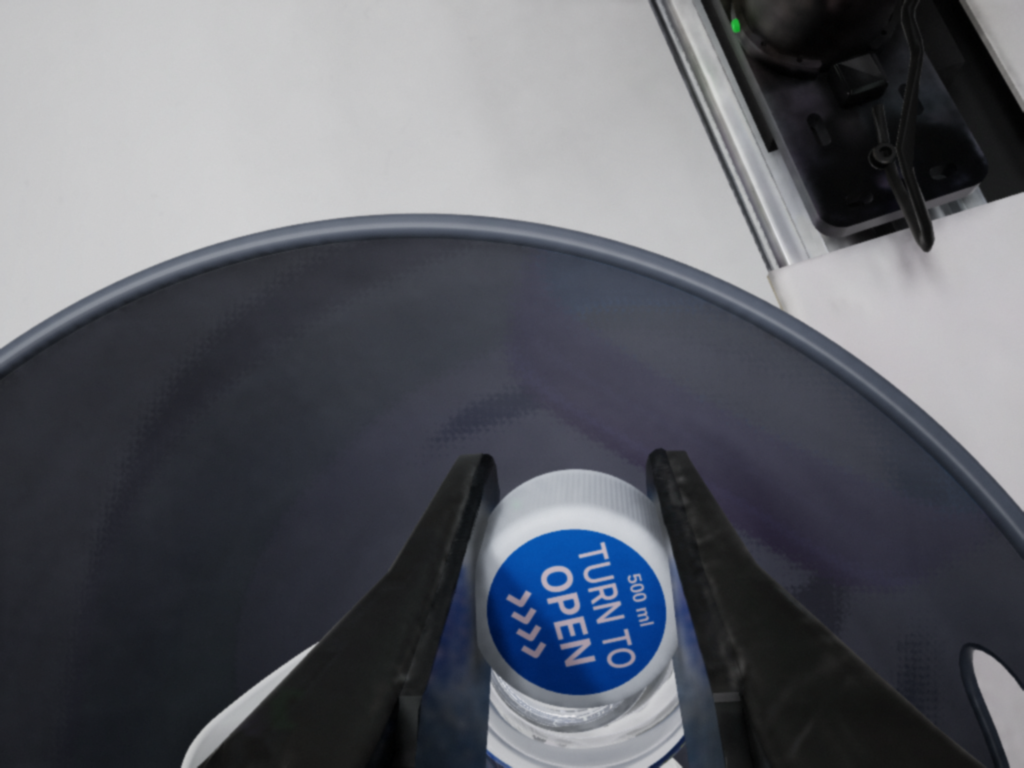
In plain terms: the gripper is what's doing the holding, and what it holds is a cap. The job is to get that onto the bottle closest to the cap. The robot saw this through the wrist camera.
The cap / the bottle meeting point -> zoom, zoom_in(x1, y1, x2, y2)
zoom_in(230, 248, 750, 768)
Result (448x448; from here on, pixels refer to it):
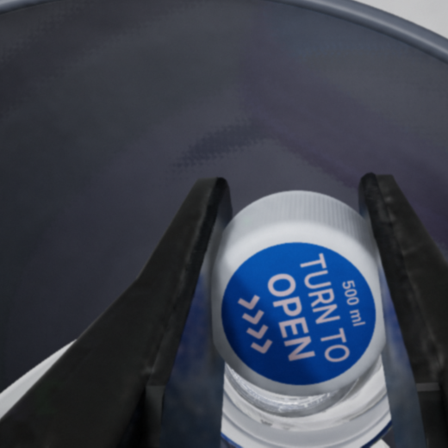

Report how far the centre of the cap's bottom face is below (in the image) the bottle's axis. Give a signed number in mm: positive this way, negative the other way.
-11

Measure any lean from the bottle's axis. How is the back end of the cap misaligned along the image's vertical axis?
Tilted down

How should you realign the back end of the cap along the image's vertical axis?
Tilt it up

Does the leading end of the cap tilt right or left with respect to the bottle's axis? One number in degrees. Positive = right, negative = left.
-1

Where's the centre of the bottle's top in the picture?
[286, 337]

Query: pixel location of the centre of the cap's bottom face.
[298, 273]

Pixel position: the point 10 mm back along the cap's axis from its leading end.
[298, 297]

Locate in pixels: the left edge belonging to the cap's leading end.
[212, 274]

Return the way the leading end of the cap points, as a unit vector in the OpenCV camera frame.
[0.08, -0.20, 0.98]

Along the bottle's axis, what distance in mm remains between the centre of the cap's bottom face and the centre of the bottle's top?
Can't tell exactly from nearly end-on: about 7 to 23 mm. A side view would settle it.

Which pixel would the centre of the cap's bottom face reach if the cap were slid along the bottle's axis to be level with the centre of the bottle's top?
[300, 276]

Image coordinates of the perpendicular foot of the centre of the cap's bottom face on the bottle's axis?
[282, 338]
